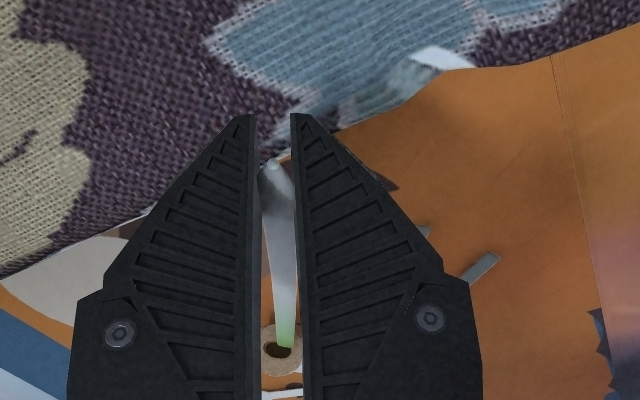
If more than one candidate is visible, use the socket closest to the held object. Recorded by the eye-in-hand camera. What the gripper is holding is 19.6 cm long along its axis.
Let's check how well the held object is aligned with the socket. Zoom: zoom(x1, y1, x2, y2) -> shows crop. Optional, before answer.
zoom(240, 290, 340, 390)
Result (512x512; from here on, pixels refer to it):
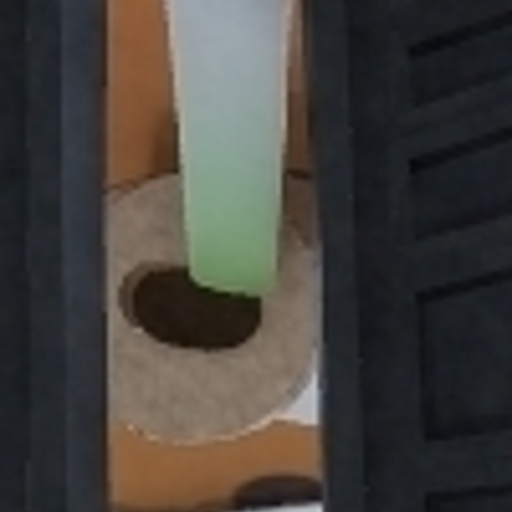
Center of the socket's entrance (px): [190, 306]
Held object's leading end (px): [232, 280]
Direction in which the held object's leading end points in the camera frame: [-0.04, 0.41, 0.91]
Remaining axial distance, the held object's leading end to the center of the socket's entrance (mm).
Can't tell exactly when looking along the axis: roughly 0 to 13 mm. A look from the side would help.
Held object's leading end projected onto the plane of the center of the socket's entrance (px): [233, 280]
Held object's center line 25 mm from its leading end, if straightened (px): [216, 269]
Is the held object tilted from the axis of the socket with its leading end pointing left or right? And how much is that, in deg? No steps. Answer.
2° left
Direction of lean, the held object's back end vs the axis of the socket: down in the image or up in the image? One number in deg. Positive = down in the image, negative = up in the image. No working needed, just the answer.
-8
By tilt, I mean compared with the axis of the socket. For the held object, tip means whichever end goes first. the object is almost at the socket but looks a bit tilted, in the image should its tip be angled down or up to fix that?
its tip should be angled up.
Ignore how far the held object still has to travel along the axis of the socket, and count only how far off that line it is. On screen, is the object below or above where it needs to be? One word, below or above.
above
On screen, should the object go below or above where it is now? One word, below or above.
below
